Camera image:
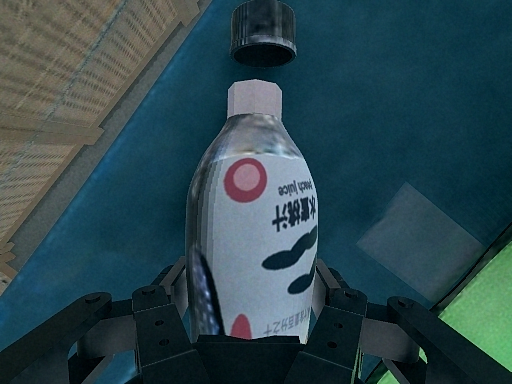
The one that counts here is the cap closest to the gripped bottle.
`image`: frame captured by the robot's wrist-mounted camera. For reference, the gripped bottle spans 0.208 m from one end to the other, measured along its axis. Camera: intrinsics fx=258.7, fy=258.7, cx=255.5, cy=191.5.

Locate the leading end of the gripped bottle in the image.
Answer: [255, 90]
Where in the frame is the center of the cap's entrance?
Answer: [262, 57]
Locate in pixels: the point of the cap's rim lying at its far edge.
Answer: [262, 67]
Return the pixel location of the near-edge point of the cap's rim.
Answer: [263, 43]
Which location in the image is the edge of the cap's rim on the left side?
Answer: [233, 56]
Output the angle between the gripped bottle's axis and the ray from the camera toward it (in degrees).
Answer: 70°
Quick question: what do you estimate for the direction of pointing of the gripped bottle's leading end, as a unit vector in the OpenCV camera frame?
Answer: [0.02, -1.00, -0.03]
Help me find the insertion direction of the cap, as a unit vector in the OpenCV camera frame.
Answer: [0.01, -0.99, -0.12]
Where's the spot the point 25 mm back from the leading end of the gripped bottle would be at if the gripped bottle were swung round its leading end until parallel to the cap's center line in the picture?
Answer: [254, 139]
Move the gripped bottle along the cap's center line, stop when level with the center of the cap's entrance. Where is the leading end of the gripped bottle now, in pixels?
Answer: [255, 58]
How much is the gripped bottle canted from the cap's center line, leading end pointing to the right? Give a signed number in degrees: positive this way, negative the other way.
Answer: 1
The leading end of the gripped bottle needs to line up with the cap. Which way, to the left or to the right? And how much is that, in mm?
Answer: right, 3.9 mm
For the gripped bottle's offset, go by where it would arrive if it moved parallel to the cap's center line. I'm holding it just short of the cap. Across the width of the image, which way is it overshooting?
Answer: To the left.
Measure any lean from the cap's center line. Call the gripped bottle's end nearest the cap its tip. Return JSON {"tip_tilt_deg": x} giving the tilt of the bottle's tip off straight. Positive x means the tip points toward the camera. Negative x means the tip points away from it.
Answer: {"tip_tilt_deg": -5}
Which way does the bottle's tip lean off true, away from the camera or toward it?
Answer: Away
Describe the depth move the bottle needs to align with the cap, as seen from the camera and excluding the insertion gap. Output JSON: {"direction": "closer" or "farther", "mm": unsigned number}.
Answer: {"direction": "closer", "mm": 2.0}
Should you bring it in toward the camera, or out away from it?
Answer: In toward the camera
